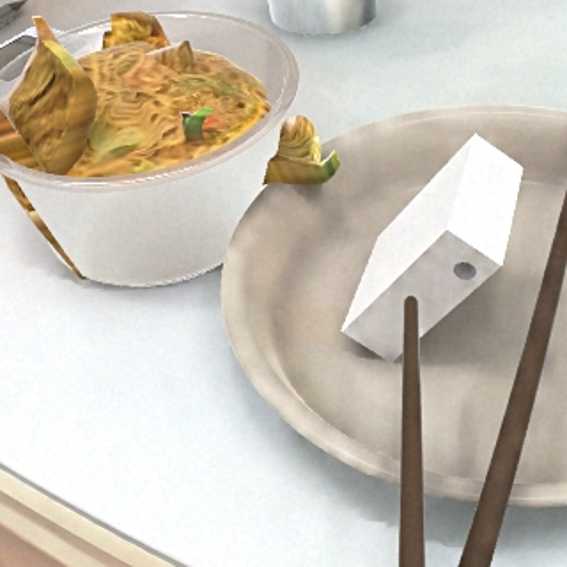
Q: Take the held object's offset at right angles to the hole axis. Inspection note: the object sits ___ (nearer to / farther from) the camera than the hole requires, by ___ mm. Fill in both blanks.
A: Farther from, 4.5 mm

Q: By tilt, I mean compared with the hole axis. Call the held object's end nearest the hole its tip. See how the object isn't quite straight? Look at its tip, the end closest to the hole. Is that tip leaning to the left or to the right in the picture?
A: Left

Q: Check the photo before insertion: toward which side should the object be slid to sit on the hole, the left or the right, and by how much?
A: The right, 12.9 mm

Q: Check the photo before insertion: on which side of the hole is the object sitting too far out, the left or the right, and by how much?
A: The left, 12.9 mm

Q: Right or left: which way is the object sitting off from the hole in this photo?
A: left

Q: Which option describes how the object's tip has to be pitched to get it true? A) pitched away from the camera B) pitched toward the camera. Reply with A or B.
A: B

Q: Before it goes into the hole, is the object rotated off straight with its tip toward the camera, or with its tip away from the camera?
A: It's rotated with its tip away from the camera.
